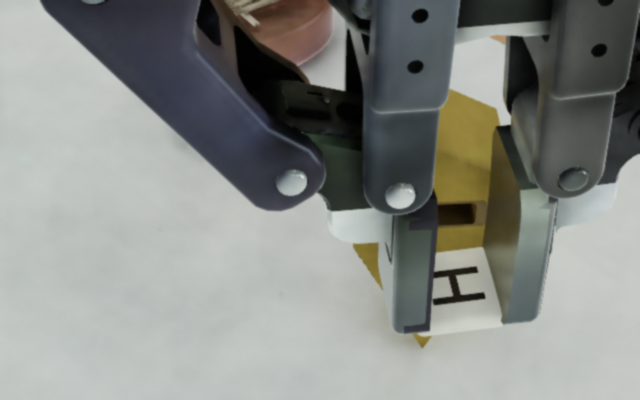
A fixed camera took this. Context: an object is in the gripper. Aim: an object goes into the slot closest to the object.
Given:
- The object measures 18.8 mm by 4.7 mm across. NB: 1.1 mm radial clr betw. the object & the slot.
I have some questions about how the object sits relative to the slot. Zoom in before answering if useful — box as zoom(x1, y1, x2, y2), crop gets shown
zoom(320, 130, 550, 360)
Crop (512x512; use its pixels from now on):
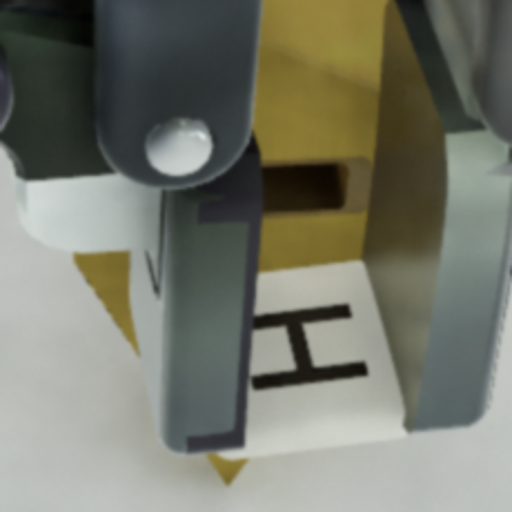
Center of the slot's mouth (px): (247, 190)
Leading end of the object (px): (277, 281)
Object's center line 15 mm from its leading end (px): (308, 404)
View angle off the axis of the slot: 46°
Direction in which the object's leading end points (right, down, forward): [-0.11, -0.73, 0.67]
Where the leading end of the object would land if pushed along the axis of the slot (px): (258, 166)
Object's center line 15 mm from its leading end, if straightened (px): (296, 399)
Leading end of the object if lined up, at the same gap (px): (264, 305)
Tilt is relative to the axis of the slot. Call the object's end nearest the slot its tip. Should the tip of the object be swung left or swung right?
It should be swung right.
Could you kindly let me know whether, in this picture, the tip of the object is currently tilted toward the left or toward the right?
The tip is tilted toward the left.
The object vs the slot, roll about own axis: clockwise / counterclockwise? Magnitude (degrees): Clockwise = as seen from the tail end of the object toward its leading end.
Counterclockwise, 2°
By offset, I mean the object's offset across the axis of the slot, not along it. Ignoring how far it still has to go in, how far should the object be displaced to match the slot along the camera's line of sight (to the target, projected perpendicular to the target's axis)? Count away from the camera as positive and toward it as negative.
+3.3 mm
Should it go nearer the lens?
No
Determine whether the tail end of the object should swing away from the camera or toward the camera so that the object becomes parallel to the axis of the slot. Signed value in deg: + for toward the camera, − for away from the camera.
4
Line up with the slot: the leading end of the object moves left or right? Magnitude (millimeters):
Left, 1.6 mm
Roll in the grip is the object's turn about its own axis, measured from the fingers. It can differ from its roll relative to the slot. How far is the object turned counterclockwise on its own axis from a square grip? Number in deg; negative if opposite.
2
